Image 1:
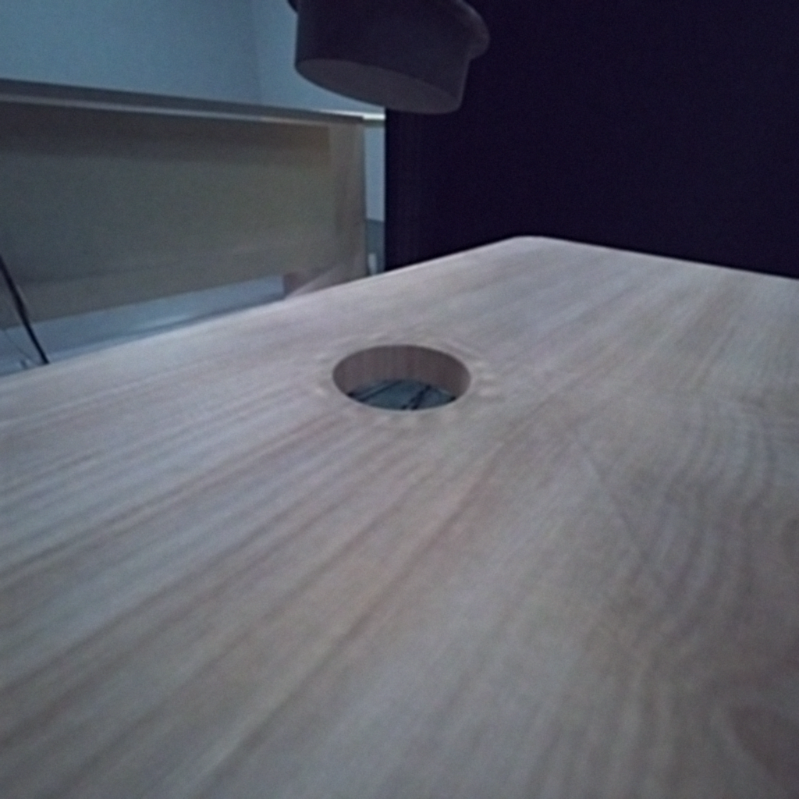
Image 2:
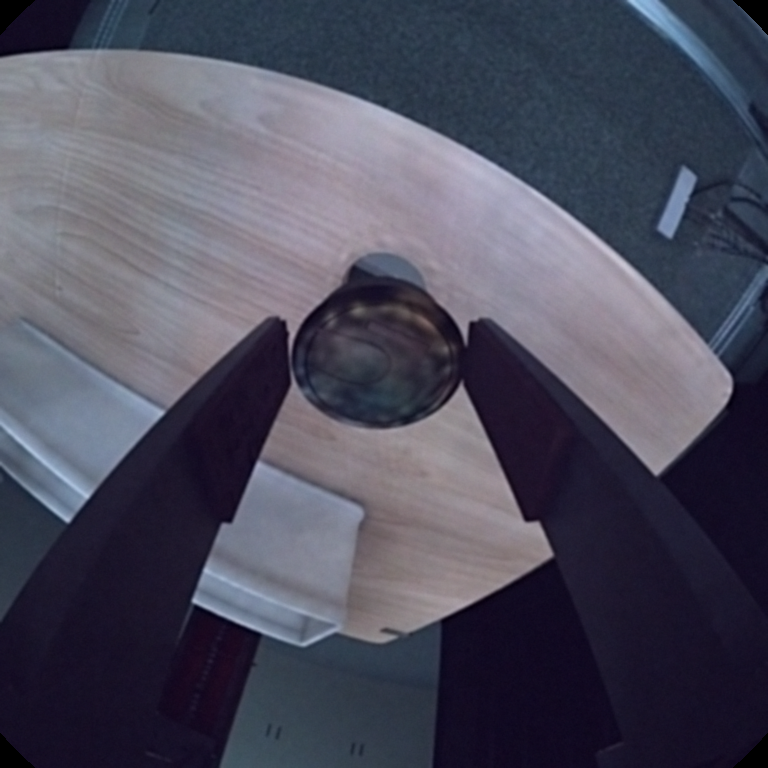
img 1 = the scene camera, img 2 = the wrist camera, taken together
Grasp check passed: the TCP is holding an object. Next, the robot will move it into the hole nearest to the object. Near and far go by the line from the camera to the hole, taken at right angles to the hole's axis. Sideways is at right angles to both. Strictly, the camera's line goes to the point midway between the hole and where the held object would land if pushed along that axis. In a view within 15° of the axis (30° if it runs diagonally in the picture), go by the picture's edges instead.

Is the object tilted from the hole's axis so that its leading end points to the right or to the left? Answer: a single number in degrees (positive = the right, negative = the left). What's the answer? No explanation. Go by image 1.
-9
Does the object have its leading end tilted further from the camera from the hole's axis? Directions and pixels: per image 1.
no
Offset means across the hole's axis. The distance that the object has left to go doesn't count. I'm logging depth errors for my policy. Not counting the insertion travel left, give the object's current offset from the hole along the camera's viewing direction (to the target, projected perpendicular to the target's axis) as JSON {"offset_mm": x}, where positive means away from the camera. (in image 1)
{"offset_mm": 12.3}
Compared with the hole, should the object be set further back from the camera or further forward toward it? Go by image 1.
Further forward
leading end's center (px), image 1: [378, 90]
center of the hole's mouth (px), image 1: [402, 372]
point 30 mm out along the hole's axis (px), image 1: [405, 280]
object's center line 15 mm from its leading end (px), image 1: [388, 16]
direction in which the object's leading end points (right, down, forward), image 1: [-0.18, 0.89, 0.41]
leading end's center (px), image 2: [379, 339]
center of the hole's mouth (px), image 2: [382, 295]
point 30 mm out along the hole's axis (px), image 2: [373, 317]
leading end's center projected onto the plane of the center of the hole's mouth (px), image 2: [402, 275]
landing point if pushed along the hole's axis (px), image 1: [378, 354]
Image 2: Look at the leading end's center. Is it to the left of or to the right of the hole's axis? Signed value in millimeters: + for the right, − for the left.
5.0
